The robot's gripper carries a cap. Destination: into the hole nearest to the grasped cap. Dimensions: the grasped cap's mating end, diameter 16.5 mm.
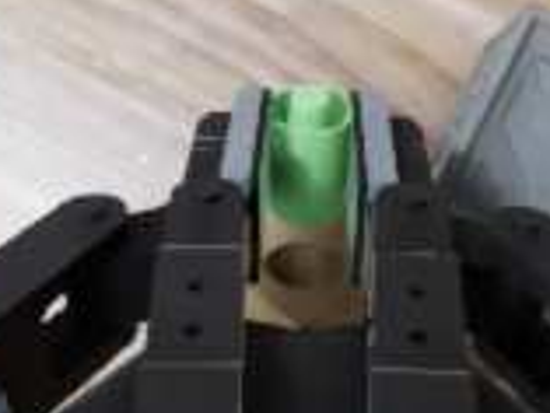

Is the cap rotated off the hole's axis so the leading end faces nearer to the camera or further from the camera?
further
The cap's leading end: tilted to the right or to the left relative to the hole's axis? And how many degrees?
0°
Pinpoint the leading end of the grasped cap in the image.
(306, 203)
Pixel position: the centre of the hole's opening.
(303, 264)
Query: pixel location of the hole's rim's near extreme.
(302, 288)
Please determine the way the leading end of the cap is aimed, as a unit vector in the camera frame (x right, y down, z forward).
[-0.02, 0.75, 0.67]
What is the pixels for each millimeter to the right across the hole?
4.6
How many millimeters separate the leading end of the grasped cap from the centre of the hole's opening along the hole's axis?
16.8 mm
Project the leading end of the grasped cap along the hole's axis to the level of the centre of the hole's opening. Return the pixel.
(302, 268)
